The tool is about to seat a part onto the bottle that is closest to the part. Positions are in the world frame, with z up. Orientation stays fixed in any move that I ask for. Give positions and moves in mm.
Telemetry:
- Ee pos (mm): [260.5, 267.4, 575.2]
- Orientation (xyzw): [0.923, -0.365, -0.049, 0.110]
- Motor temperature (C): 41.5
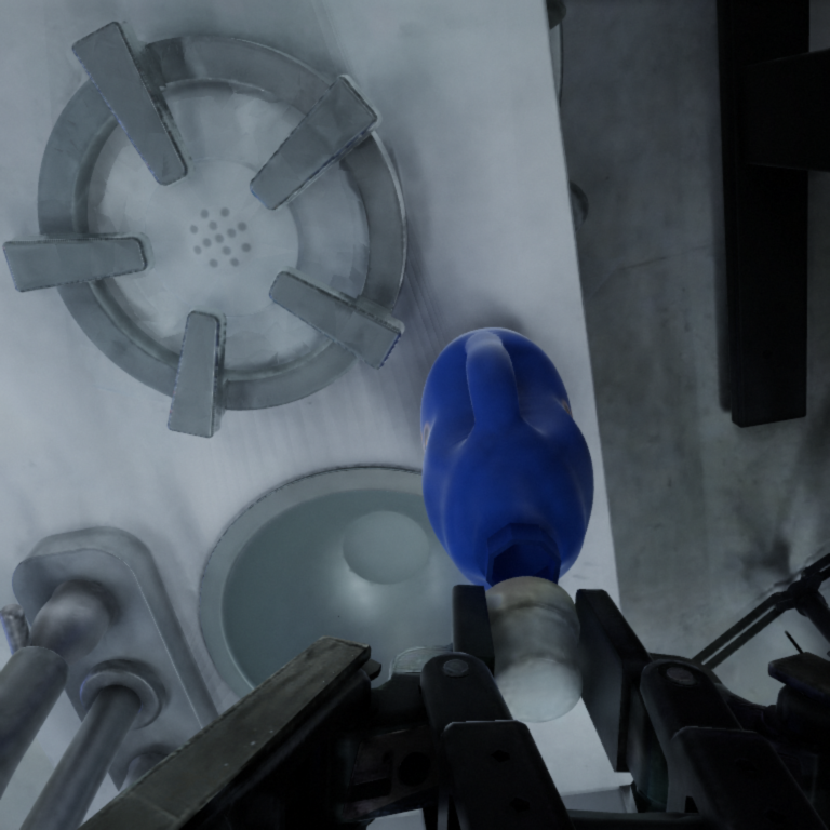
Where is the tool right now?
[260.5, 267.4, 575.2]
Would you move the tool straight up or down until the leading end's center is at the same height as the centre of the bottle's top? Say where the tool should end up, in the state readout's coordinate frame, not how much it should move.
[260.5, 267.4, 562.2]
